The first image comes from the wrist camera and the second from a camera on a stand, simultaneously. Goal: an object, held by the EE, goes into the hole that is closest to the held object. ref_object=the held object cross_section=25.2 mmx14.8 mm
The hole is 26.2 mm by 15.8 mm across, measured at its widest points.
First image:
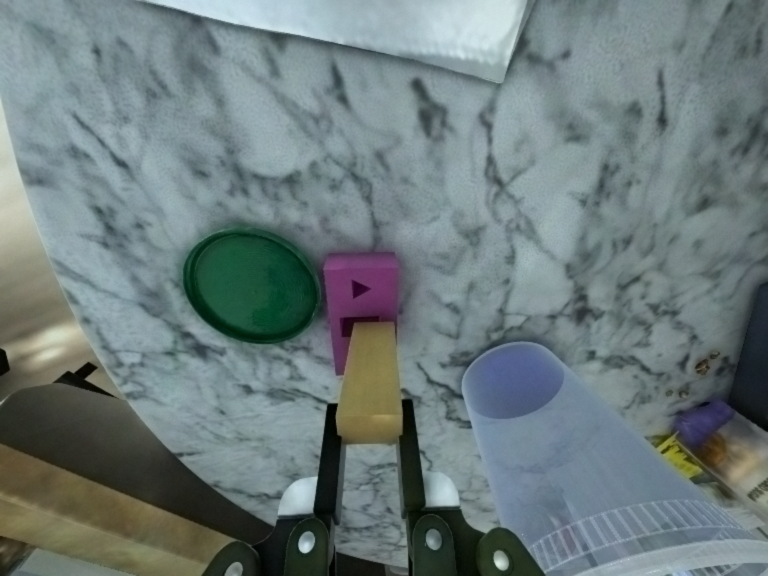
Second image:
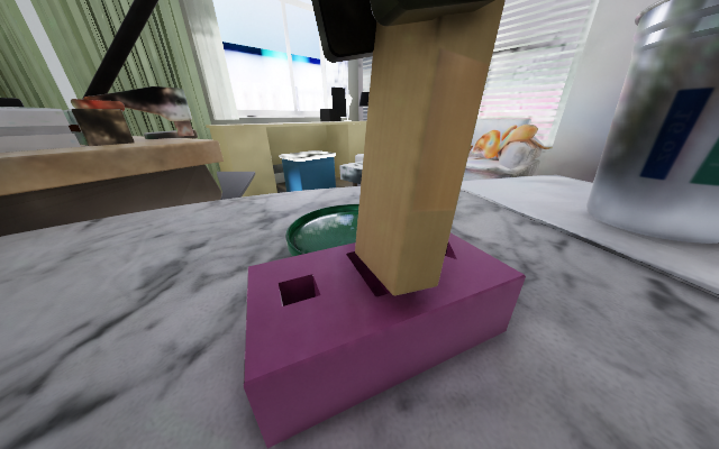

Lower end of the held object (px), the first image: (374, 332)
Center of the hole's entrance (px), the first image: (360, 326)
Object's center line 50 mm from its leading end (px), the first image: (371, 386)
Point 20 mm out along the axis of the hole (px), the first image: (360, 347)
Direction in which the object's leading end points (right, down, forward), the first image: [-0.01, -0.35, 0.94]
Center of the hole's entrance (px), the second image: (379, 266)
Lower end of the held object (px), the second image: (391, 268)
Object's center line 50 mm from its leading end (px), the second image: (420, 83)
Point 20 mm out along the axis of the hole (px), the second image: (380, 214)
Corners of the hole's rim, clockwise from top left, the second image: (345, 253), (381, 244), (420, 282), (376, 297)
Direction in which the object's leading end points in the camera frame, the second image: [-0.09, 0.94, 0.33]
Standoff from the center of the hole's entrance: 5.4 mm
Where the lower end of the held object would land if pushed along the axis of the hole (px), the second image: (390, 282)
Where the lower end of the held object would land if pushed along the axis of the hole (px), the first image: (374, 326)
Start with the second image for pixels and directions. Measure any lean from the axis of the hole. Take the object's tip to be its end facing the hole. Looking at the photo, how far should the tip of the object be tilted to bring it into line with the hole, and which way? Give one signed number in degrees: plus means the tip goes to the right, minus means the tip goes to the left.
5.2°
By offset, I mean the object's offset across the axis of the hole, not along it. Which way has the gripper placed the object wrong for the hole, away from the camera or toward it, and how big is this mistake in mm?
Toward the camera, 7.9 mm.
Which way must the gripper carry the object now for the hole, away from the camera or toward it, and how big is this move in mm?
Away from the camera, 7.9 mm.
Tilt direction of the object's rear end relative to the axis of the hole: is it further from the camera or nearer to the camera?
Further
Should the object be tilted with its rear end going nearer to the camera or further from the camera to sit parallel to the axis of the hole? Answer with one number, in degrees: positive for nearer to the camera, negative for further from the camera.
6.5
